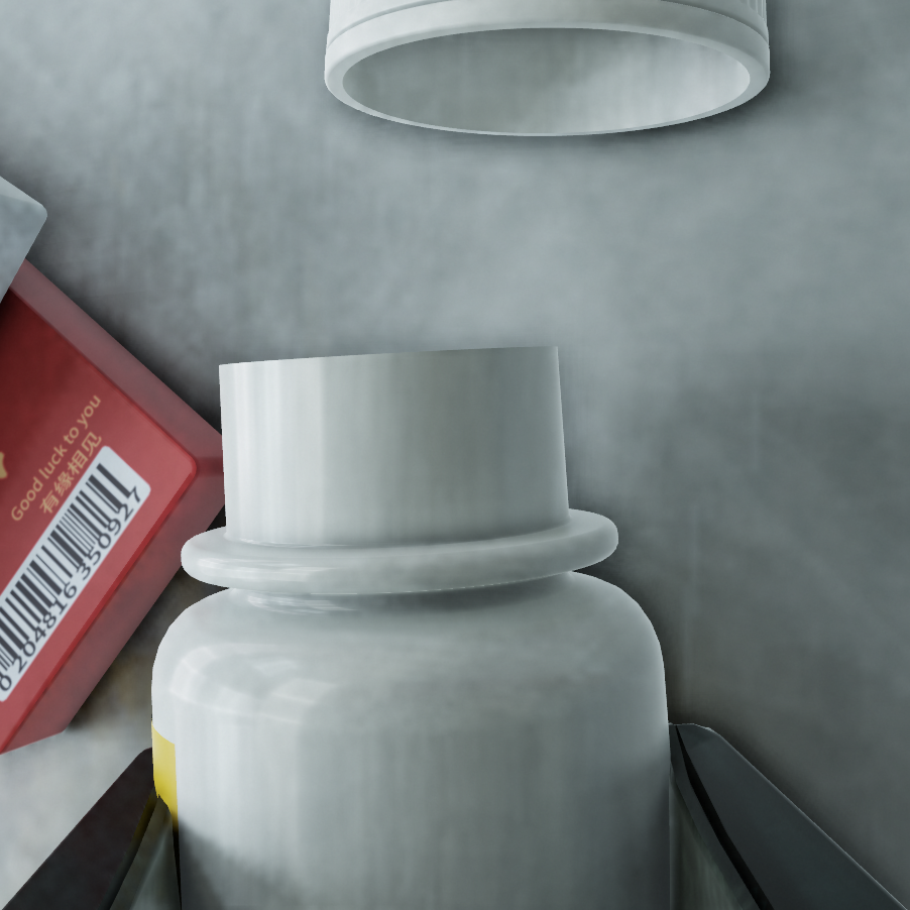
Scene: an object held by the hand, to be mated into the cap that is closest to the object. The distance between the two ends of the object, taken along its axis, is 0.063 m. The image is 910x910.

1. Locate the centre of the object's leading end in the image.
(387, 356)
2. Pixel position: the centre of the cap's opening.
(541, 88)
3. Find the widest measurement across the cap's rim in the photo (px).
407
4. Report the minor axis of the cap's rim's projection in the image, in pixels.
105
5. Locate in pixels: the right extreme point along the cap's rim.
(746, 90)
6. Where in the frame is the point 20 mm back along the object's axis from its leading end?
(403, 632)
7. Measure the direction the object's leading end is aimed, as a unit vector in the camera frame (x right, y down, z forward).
[-0.05, -0.99, 0.09]
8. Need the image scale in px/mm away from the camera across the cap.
3.6
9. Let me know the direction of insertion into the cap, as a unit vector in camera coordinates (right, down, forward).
[0.03, -0.99, 0.12]
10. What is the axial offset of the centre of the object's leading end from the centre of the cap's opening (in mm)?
20.4
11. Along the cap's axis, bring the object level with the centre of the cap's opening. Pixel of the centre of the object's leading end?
(395, 87)
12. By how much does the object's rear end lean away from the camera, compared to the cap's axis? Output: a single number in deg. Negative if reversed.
2
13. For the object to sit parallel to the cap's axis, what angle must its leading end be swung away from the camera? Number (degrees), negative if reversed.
2
